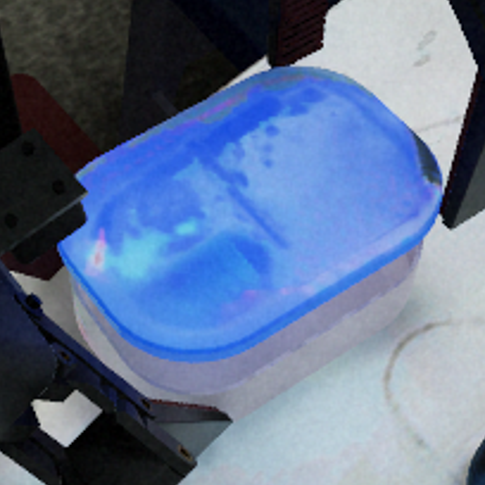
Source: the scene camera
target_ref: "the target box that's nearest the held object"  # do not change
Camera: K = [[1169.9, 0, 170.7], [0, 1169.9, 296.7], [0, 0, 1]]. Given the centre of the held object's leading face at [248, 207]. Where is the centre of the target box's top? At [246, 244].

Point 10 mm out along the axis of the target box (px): [247, 230]
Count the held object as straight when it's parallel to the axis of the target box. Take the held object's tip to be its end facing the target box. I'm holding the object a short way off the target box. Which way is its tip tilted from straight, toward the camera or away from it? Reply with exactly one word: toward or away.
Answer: toward
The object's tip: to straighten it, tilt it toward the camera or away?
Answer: Away, by 5°.
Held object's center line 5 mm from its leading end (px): [248, 198]
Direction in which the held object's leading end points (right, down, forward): [0.06, 0.55, 0.83]
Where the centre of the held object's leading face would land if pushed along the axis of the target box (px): [246, 243]
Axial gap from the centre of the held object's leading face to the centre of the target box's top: 24.7 mm
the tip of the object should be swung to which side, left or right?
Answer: left
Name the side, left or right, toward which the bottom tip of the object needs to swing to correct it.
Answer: left
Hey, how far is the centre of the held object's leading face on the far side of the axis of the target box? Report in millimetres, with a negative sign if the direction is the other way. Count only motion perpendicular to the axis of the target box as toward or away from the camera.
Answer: 0.8
